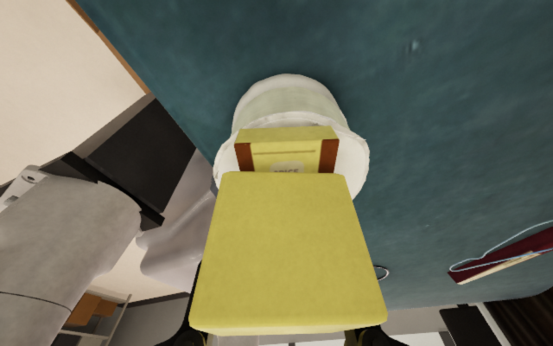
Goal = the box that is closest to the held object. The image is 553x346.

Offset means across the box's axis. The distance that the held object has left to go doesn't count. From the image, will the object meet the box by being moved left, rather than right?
No

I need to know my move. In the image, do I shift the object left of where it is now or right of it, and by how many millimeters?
Right of it, 7 mm

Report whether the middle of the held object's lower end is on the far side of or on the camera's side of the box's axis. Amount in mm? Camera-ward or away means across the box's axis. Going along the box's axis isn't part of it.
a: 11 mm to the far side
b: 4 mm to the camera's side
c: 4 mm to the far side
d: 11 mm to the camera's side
d

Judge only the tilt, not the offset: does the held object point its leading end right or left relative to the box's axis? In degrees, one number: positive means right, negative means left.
-1

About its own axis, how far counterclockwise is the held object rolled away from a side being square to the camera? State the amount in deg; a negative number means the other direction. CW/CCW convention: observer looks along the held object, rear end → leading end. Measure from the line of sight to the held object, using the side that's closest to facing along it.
-6

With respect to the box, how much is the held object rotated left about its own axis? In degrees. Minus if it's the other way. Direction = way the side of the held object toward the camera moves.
-7

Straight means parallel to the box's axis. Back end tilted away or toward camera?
away

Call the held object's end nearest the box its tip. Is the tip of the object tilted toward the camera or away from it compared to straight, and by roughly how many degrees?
Toward the camera, 6°
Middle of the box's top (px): (288, 207)
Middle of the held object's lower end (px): (279, 204)
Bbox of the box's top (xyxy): [232, 139, 343, 246]
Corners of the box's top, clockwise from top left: (232, 144), (343, 139), (320, 244), (257, 246)
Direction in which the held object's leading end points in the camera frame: [-0.02, -0.75, 0.66]
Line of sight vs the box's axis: 53°
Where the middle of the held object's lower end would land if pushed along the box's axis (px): (279, 199)
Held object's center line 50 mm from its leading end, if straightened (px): (280, 279)
